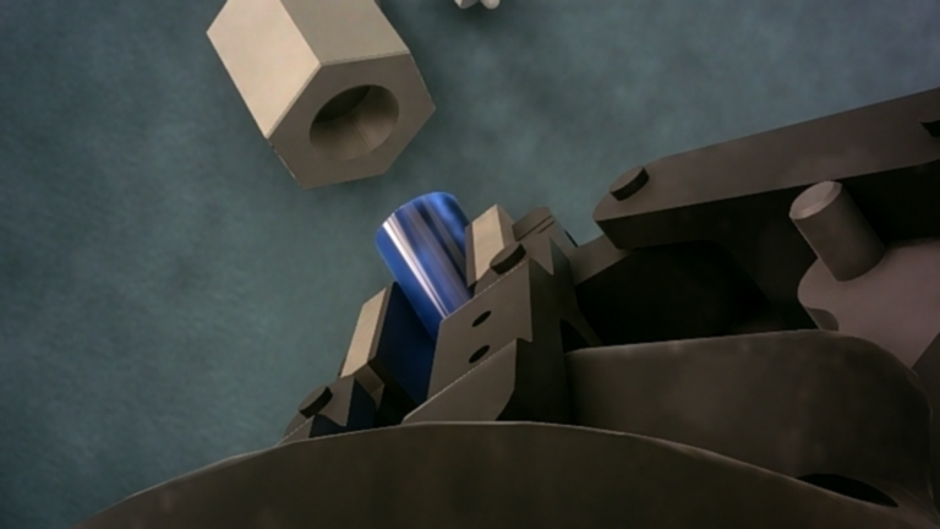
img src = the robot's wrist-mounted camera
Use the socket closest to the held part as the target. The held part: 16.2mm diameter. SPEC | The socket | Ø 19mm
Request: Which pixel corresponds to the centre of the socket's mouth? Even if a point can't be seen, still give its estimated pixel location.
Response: (354, 123)

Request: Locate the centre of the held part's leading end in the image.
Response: (416, 223)

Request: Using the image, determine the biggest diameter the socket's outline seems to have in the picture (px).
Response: 98 px

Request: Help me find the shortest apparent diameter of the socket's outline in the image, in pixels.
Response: 66 px

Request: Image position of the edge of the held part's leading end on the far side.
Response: (427, 241)

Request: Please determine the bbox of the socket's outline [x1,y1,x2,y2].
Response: [309, 84, 398, 160]

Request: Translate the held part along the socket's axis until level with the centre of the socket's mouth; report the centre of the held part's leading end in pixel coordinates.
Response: (344, 109)

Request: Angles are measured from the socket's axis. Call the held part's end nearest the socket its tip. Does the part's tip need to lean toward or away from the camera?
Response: It needs to lean away from the camera.

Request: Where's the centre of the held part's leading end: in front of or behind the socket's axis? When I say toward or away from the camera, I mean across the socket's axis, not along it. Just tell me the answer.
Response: In front

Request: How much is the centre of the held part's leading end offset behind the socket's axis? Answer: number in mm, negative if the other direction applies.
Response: -5.0
